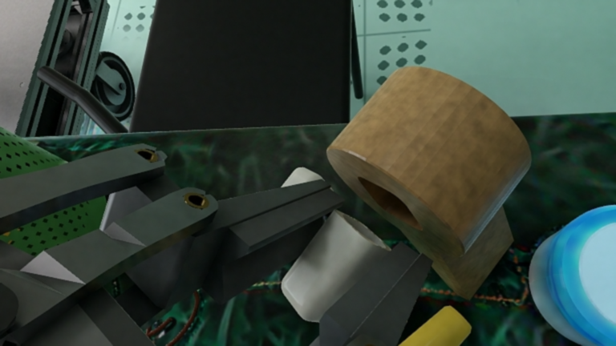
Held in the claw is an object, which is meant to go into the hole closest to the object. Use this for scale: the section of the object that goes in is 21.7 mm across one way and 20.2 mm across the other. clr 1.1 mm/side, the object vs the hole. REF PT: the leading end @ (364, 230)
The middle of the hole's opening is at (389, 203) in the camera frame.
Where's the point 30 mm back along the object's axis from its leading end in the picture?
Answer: (313, 297)
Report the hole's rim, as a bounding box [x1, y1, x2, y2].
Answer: [357, 176, 422, 230]
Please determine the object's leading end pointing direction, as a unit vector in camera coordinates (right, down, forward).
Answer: [0.58, -0.81, -0.10]
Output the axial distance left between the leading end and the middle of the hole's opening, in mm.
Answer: 11.9 mm
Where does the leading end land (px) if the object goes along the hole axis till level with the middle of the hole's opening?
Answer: (385, 203)
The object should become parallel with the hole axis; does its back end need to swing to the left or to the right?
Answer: left
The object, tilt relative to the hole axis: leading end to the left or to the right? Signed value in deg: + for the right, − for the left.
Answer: -3
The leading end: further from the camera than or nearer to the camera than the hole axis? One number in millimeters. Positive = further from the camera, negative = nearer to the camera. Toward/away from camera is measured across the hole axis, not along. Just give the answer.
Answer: +4.8
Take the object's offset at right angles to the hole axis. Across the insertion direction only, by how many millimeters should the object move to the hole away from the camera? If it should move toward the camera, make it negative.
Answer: -4.8 mm
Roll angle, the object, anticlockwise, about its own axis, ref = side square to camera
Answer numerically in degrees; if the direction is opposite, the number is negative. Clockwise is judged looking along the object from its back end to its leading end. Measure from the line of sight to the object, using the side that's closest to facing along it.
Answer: +32
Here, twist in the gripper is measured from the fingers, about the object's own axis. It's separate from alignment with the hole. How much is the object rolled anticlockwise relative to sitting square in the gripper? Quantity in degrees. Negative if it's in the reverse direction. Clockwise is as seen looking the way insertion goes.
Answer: +22
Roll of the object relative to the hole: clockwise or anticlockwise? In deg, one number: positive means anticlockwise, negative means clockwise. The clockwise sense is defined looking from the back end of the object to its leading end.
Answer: -7
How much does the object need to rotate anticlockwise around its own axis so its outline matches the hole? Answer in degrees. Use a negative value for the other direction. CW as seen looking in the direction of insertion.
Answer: +7
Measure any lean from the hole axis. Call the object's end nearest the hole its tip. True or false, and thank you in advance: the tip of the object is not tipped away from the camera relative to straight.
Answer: True
